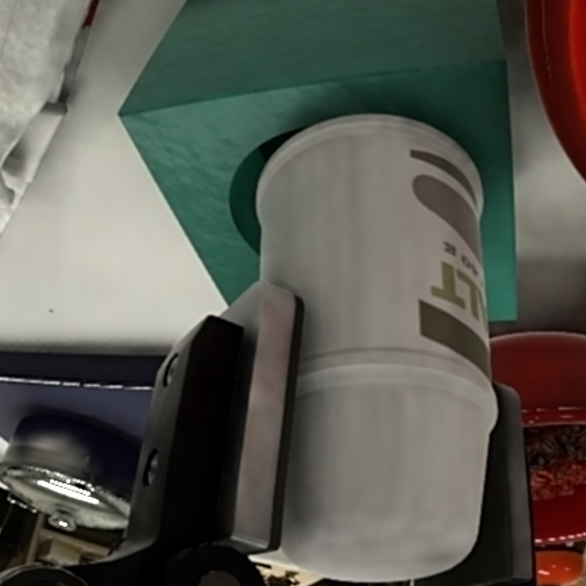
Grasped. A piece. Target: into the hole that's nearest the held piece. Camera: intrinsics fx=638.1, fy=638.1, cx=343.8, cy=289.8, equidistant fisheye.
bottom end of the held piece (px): [369, 202]
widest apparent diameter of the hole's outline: 234 px
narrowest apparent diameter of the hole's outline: 161 px
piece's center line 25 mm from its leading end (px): [372, 302]
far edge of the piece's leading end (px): [358, 272]
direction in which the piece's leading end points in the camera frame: [0.00, -0.80, 0.60]
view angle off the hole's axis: 47 degrees
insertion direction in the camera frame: [0.11, -0.79, 0.60]
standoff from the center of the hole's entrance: 4.3 mm
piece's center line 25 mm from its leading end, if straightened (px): [358, 301]
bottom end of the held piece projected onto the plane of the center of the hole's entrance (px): [371, 187]
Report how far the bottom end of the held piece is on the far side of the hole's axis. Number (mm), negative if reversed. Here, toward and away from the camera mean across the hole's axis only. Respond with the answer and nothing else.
-9.9
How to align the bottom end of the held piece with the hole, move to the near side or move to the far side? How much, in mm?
9.9 mm to the far side
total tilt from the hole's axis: 6 degrees
